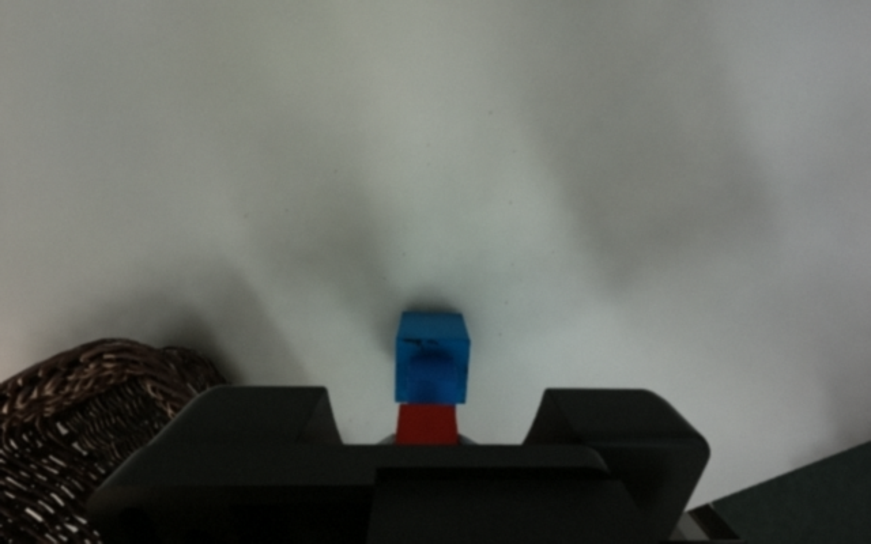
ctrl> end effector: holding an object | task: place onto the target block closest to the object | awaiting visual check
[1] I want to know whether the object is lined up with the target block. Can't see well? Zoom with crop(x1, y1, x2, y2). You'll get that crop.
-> crop(350, 350, 490, 490)
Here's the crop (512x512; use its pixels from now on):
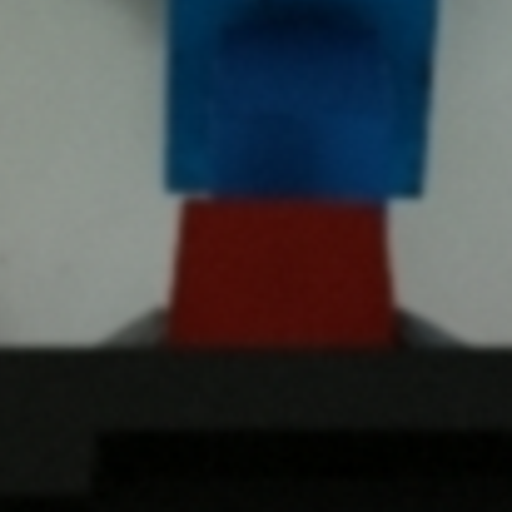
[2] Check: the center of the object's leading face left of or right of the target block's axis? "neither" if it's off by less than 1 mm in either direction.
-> Left
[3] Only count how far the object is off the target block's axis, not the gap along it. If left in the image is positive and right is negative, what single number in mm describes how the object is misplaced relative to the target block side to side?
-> +3.4 mm
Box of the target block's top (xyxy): [208, 114, 395, 276]
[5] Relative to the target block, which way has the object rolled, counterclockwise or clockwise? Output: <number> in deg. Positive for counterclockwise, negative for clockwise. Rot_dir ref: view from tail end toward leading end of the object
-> -2
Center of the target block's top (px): (300, 197)
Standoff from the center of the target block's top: 18.4 mm
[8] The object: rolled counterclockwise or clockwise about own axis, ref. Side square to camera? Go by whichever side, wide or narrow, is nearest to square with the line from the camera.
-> Clockwise
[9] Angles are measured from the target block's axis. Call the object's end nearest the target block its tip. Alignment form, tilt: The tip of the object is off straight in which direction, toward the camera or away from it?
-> The tip is off straight by 4° toward the camera.
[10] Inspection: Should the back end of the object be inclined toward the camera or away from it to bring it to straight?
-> The back end should be inclined 4° toward the camera.
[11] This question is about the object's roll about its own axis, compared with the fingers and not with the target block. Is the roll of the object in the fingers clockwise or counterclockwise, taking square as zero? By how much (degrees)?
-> 2 degrees clockwise
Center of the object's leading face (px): (277, 279)
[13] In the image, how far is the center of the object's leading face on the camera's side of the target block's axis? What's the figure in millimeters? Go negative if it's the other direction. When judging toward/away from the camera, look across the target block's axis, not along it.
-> 0.3
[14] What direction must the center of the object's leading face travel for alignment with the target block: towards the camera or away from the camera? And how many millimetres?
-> 0.3 mm away
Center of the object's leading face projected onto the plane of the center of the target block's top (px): (279, 195)
